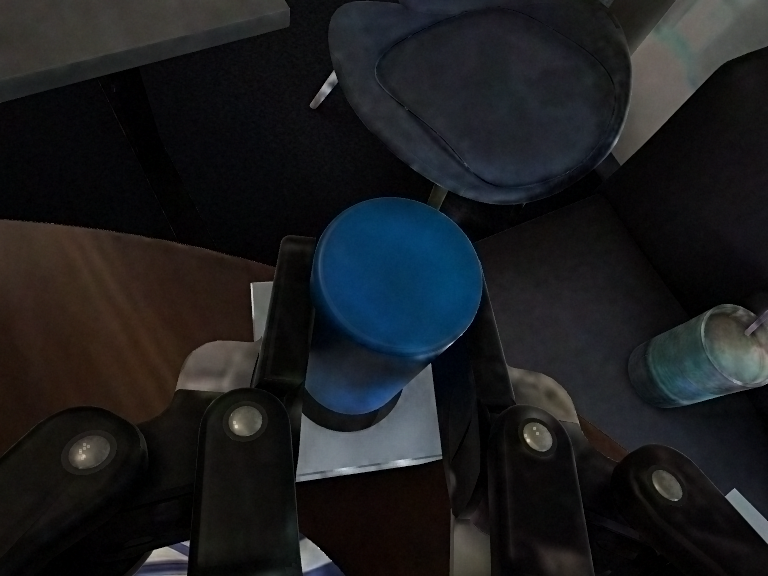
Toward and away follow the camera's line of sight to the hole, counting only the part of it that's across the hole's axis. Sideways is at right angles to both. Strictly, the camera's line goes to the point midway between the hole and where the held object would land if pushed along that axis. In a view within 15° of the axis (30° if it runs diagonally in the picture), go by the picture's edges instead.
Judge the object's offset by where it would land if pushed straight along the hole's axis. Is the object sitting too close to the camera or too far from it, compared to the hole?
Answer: Too far
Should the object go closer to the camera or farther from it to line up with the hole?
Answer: Closer
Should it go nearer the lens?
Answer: Yes
